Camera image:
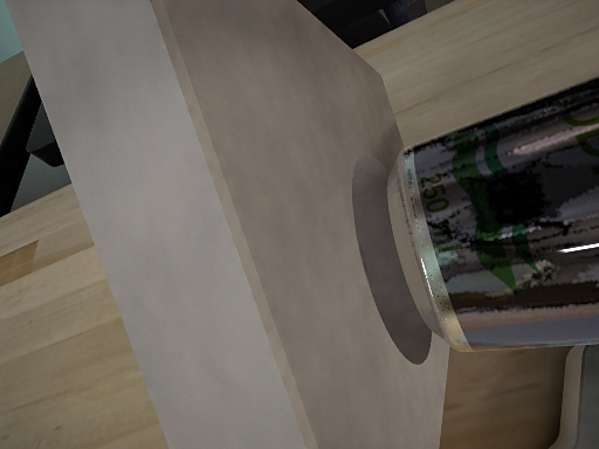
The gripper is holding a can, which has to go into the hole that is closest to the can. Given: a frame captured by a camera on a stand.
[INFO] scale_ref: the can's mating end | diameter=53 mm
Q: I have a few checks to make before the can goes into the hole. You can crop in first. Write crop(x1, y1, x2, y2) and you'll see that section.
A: crop(229, 50, 599, 420)
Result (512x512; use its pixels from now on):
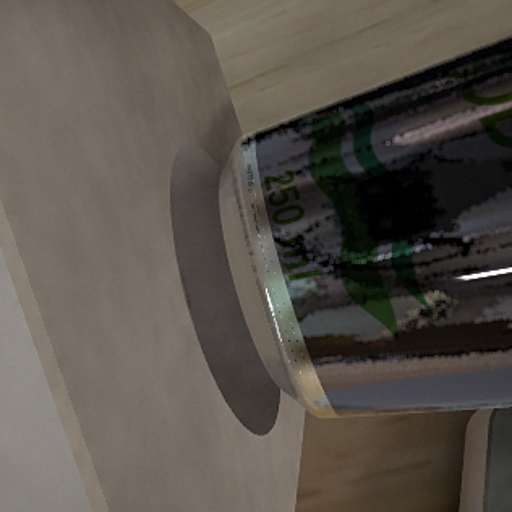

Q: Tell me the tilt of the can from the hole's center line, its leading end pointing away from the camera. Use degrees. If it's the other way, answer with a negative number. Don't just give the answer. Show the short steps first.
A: If it were straight, the can would be seen about 78° from end-on
It's seen about 80° from end-on
Its tail end leans 80 - 78 = 2° farther from the camera, so its leading end points closer to the camera
Answer: -2

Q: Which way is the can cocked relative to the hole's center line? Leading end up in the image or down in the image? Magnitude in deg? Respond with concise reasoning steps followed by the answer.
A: Leading end at (259, 274)
30 mm back along its center line: (445, 233)
If it were straight, that would be at (446, 233)
The difference has a component of 0.2 px up in the image
At about 6.28 px/mm, that's 0.2 / 6.28 = 0.0 mm
Its tail end leans asin(0.0 / 30) = 0° that way
Answer: 0 degrees

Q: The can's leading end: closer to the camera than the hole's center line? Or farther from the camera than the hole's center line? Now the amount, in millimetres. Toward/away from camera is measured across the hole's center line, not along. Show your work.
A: Leading end at (259, 274), hole at (234, 279)
Gap along the axis ≈ 3.7 mm
Pushed straight in, it lands at (240, 278)
Its miss has a component of 6.0 px farther from the camera
Scale that way ≈ 1.32 px/mm
Offset = 6.0 / 1.32 = 4.5 mm
Answer: farther, 4.5 mm

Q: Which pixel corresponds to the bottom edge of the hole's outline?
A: (273, 426)

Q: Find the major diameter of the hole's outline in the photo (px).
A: 301 px

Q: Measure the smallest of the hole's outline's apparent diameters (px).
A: 81 px

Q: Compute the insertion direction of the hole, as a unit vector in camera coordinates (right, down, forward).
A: [-0.83, 0.26, 0.50]

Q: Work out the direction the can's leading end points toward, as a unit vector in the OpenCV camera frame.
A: [-0.84, 0.26, 0.48]
